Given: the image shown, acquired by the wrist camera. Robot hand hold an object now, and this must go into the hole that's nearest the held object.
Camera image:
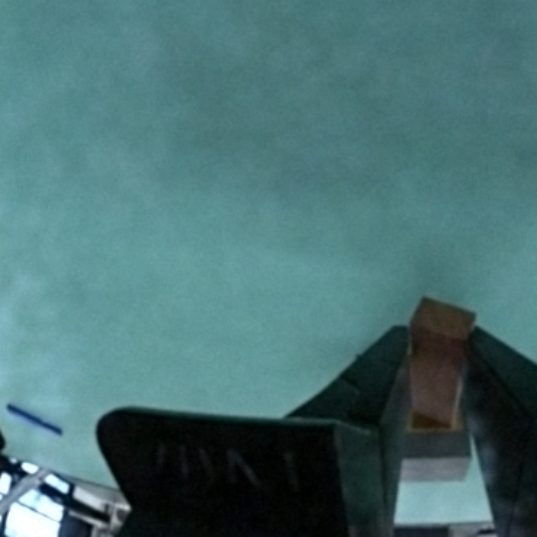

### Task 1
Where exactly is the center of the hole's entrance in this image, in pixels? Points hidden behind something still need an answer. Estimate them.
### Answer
x=433, y=418
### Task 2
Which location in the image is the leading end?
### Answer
x=433, y=414
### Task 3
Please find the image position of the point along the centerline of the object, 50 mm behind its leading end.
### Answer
x=442, y=326
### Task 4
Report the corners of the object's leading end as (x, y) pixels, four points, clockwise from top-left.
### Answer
x=416, y=402, x=455, y=416, x=451, y=426, x=412, y=411
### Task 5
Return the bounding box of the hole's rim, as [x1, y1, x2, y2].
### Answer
[410, 407, 457, 429]
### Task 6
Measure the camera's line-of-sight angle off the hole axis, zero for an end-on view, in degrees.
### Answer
24°
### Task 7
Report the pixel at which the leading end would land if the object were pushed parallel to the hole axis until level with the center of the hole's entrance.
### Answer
x=433, y=419
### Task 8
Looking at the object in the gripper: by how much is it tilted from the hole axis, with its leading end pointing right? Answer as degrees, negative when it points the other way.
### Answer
0
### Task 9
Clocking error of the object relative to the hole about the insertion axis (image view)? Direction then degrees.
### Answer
CW 23 deg
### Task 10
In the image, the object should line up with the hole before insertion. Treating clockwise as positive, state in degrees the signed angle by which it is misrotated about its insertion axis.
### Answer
+23°
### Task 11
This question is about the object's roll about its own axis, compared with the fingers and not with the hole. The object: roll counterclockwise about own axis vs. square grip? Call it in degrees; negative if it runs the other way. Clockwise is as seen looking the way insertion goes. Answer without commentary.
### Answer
-23
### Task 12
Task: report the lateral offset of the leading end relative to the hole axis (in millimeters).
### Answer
0.4 mm
